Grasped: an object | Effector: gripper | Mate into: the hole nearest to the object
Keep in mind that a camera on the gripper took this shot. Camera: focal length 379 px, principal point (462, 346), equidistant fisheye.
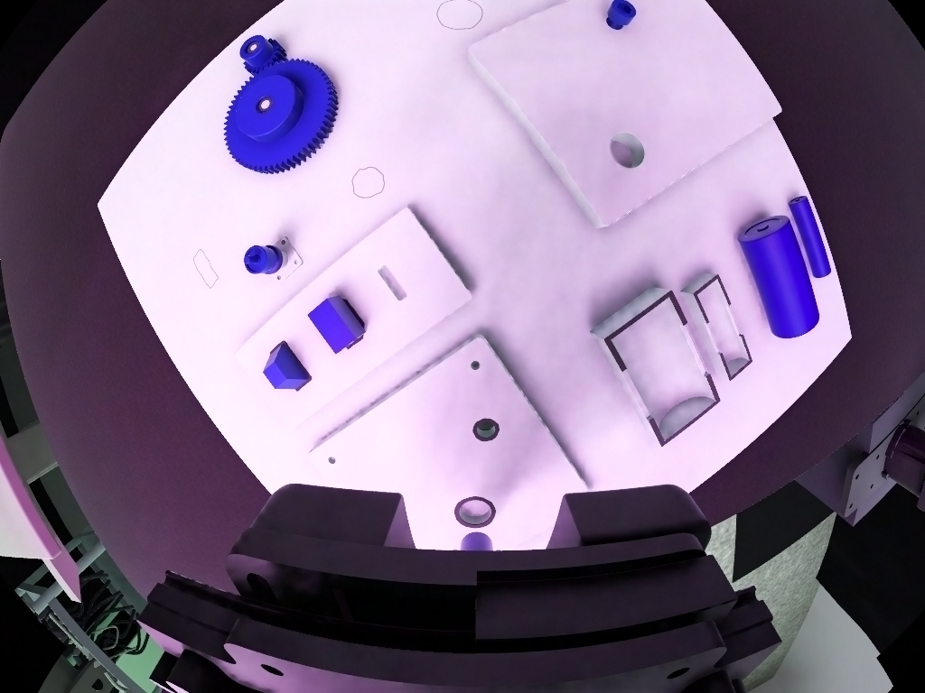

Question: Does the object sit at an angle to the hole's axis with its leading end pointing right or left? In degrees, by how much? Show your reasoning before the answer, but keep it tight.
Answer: Leading end at (476, 545)
10 mm back along its center line: (476, 553)
If it were straight, that would be at (476, 559)
The difference has a component of 0.1 px left
At about 2.17 px/mm, that's 0.1 / 2.17 = 0.0 mm
Its rear end leans asin(0.0 / 10) = 0° that way
Answer: 0 deg
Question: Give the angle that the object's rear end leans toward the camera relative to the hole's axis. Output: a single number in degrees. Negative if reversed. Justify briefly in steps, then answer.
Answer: If it were straight, the object would be seen about 42° from end-on
It's seen about 22° from end-on
Its rear end leans 42 - 22 = 20° toward the camera, so its leading end points away from the camera
Answer: 20
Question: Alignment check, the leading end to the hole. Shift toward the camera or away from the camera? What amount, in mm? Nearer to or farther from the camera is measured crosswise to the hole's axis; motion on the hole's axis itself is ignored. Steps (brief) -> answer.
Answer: Leading end at (476, 545), hole at (475, 513)
Gap along the axis ≈ 22.7 mm
Pushed straight in, it lands at (476, 518)
Its miss has a component of 5.2 px away from the camera
Scale that way ≈ 1.44 px/mm
Offset = 5.2 / 1.44 = 3.6 mm
Answer: Toward, 3.6 mm
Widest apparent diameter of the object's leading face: 32 px
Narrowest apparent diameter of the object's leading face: 28 px
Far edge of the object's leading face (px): (476, 559)
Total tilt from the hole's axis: 20 deg
